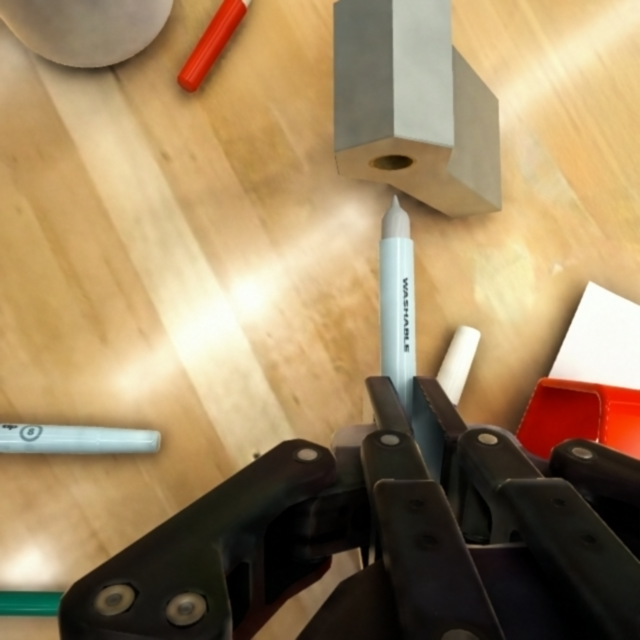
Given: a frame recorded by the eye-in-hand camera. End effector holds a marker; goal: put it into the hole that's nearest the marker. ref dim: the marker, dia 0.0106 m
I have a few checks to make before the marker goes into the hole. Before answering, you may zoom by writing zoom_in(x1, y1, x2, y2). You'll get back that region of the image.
zoom_in(260, 140, 460, 340)
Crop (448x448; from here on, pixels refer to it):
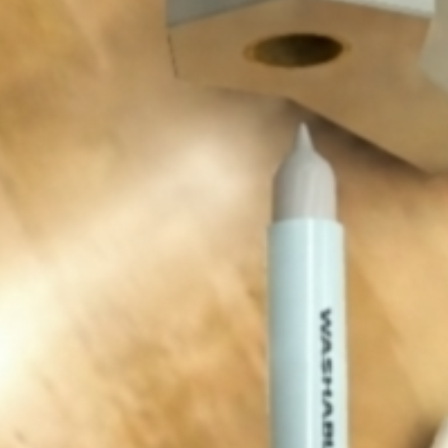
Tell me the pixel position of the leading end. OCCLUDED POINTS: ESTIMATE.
(301, 123)
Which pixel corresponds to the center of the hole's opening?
(296, 51)
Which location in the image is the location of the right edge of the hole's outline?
(343, 49)
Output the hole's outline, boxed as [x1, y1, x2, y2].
[250, 34, 343, 67]
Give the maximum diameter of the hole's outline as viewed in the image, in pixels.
92
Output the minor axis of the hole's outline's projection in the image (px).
33
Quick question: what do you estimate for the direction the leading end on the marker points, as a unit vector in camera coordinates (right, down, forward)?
[0.00, -0.99, 0.13]
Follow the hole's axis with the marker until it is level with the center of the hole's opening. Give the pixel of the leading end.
(301, 61)
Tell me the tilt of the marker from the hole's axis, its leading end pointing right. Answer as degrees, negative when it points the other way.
0
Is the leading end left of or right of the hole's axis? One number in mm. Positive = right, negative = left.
0.5
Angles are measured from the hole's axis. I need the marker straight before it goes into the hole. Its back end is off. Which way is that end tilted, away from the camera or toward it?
Toward the camera.
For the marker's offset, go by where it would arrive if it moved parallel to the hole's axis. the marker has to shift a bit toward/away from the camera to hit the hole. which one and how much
toward, 4.1 mm
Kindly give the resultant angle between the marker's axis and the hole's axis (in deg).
2
